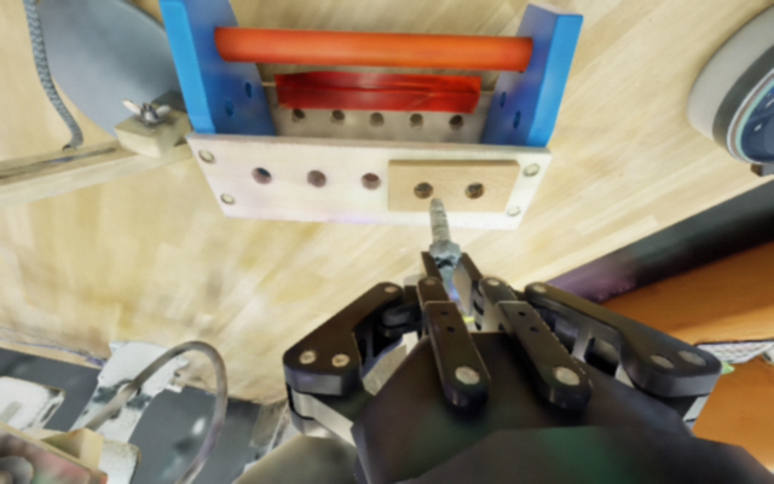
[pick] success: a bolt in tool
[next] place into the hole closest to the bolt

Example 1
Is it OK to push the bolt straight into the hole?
Not yet. Tilt the bolt's back end 6.3° toward the viewer, pivoting on its leading end. Move the bolt 7.9 mm to the left and 4.6 mm toward the viewer. Then push it straight in.
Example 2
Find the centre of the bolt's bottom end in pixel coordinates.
(436, 201)
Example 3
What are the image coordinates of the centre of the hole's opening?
(423, 191)
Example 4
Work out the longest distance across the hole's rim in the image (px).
19 px
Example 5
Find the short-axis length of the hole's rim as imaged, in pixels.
16 px
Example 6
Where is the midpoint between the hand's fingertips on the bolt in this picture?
(442, 267)
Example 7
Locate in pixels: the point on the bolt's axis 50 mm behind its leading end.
(444, 260)
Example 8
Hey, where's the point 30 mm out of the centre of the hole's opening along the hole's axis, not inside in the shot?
(426, 218)
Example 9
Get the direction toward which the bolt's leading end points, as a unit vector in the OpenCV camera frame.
[0.01, -0.79, 0.61]
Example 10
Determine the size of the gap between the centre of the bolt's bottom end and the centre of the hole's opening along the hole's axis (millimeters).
8.3 mm
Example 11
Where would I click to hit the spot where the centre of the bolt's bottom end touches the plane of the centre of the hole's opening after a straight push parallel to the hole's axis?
(435, 194)
